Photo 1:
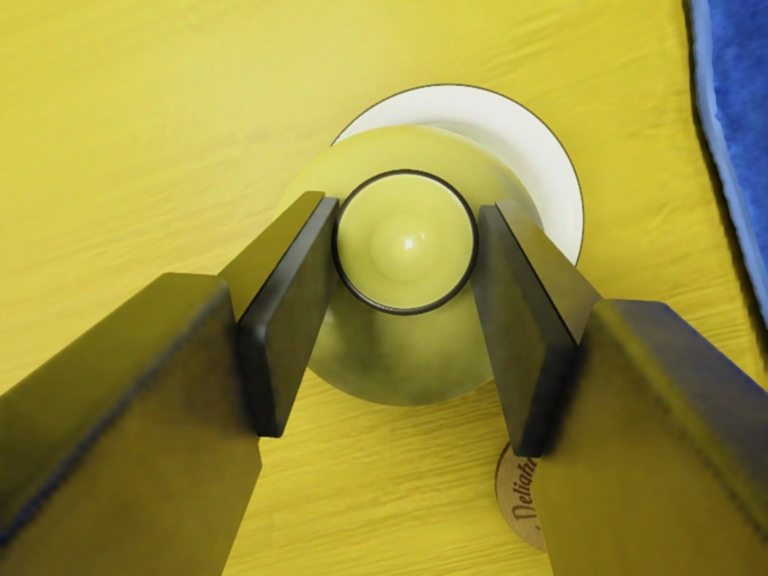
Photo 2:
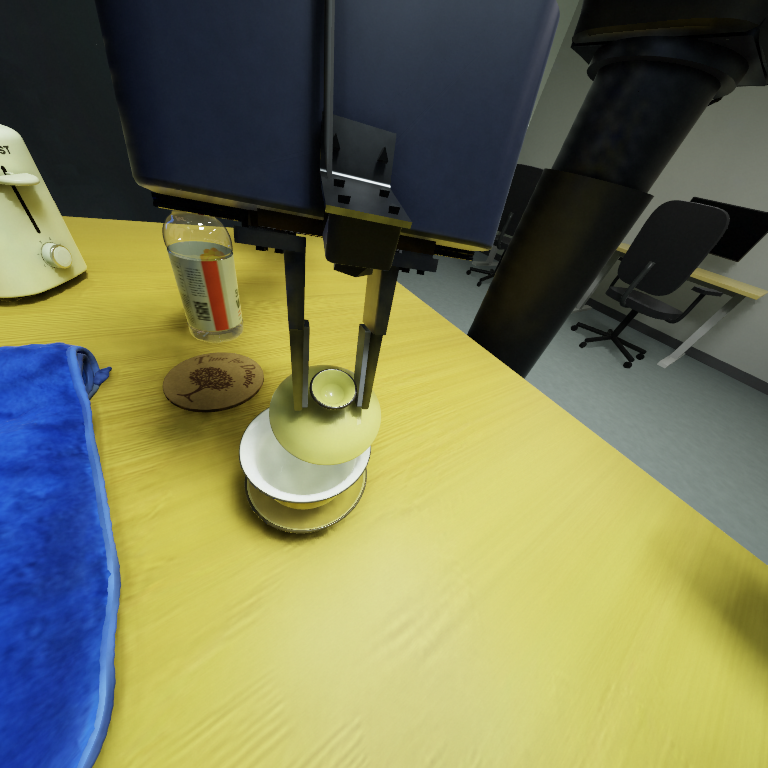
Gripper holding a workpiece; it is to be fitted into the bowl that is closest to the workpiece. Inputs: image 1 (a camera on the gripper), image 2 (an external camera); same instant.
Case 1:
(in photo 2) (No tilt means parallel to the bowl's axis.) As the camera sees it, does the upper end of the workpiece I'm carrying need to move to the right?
No
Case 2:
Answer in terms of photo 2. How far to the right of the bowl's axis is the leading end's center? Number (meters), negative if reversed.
0.0115
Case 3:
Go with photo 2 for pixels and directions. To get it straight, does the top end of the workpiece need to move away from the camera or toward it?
Away
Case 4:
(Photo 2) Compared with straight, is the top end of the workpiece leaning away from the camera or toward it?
Toward
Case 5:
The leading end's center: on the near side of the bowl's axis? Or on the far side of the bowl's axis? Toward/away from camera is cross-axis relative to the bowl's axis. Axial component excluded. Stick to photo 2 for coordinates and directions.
Far side
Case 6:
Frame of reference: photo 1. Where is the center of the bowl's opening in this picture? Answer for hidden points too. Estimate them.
(442, 235)
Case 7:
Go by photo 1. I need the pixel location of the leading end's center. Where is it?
(404, 262)
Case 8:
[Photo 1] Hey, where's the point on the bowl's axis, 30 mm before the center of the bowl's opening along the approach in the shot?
(453, 246)
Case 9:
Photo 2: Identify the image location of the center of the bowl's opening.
(309, 441)
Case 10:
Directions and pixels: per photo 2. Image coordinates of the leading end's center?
(328, 410)
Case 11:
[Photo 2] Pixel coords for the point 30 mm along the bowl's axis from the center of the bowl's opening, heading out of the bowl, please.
(310, 413)
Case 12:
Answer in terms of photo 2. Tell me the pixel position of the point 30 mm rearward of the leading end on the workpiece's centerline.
(333, 389)
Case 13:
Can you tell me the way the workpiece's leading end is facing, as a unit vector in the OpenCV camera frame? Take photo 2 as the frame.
[-0.28, 0.52, 0.81]
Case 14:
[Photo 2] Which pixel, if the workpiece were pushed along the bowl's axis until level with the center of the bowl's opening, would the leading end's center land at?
(325, 433)
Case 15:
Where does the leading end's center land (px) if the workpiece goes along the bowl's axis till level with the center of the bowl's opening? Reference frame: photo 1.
(404, 250)
